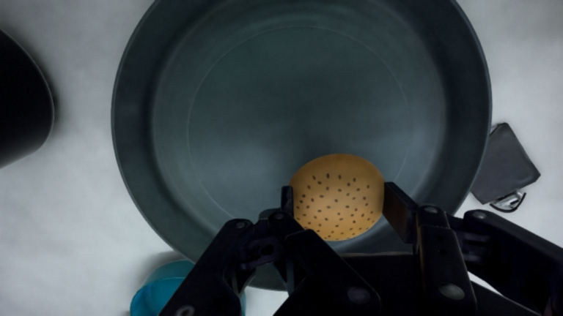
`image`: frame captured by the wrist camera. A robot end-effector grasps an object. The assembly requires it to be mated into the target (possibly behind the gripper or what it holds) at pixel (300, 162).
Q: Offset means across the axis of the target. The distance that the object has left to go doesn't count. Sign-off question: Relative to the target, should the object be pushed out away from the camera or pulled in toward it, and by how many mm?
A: In toward the camera, 28.1 mm

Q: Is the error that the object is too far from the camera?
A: Yes

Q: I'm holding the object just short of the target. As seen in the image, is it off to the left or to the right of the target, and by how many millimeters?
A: To the right, 15.8 mm

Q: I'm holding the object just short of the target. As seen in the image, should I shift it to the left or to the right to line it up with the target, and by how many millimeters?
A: To the left, 15.8 mm

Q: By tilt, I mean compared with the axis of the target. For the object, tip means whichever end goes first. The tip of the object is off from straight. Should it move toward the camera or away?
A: away

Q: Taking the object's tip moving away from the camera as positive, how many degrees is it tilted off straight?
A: -4°

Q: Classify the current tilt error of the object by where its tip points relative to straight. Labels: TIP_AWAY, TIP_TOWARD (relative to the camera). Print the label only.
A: TIP_TOWARD
